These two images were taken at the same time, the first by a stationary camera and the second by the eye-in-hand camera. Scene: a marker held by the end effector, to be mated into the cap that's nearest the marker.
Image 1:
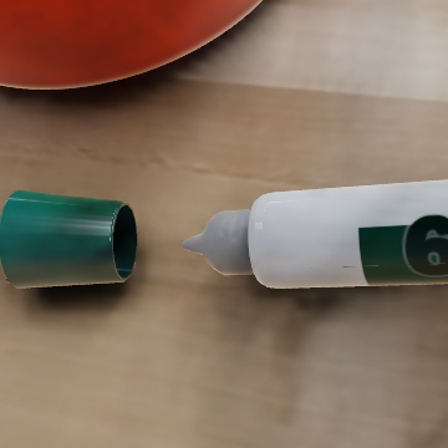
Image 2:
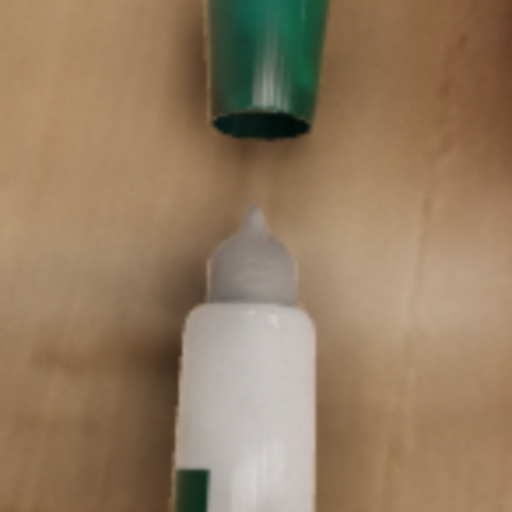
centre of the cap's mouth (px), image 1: (125, 241)
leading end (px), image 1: (183, 245)
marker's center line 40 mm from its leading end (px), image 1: (400, 234)
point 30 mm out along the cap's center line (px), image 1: (281, 245)
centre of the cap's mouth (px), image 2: (261, 126)
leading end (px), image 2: (255, 206)
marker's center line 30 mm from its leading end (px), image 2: (245, 433)
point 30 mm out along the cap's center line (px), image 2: (252, 341)
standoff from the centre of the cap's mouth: 0.0116 m
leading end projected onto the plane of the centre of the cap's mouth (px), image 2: (258, 126)
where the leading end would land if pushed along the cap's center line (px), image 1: (124, 243)
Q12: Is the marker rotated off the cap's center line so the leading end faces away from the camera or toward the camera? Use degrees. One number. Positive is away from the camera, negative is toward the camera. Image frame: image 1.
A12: 5.3
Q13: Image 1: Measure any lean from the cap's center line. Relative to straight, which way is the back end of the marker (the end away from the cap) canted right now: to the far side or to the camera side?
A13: Camera side
